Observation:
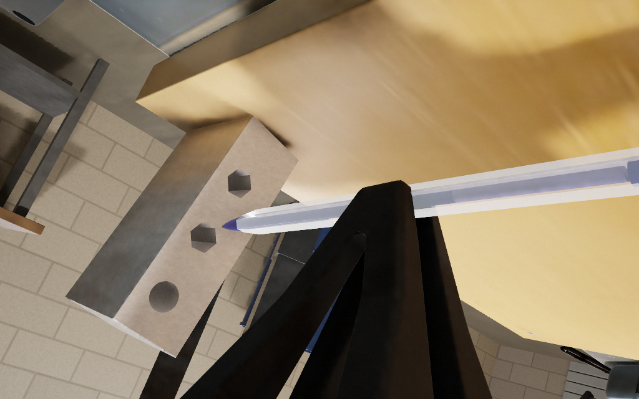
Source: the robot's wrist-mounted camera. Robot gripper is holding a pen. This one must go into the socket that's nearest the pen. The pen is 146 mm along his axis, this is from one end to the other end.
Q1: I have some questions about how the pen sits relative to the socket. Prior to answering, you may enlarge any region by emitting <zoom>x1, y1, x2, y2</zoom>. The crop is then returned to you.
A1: <zoom>170, 170, 290, 290</zoom>
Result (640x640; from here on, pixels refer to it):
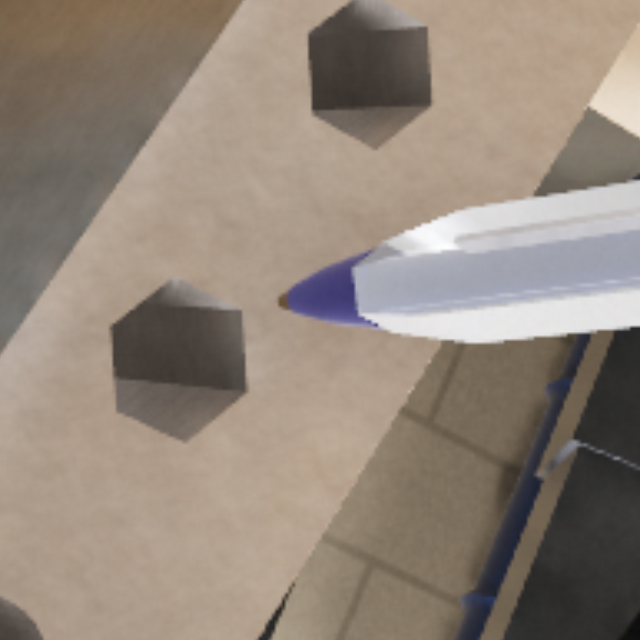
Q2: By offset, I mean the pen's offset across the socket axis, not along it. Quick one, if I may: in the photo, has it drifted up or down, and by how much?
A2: Up, 4 mm
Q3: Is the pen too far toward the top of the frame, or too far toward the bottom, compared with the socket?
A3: Too far toward the top
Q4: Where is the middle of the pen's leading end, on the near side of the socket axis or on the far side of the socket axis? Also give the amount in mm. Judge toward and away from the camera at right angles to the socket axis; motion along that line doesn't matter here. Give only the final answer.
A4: Far side, 2 mm
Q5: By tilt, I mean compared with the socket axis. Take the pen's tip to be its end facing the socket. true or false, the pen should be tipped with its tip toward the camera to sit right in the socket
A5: false
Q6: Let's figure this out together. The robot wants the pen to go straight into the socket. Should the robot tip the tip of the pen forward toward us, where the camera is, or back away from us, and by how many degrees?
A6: Back away from us, 2 degrees.
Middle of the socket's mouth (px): (180, 359)
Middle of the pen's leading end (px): (282, 301)
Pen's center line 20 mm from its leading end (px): (450, 279)
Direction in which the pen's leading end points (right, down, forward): [-0.65, 0.10, 0.75]
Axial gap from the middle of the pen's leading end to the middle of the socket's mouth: 11 mm
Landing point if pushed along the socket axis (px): (208, 297)
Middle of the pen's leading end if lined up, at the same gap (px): (253, 366)
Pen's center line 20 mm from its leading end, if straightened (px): (440, 310)
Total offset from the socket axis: 5 mm
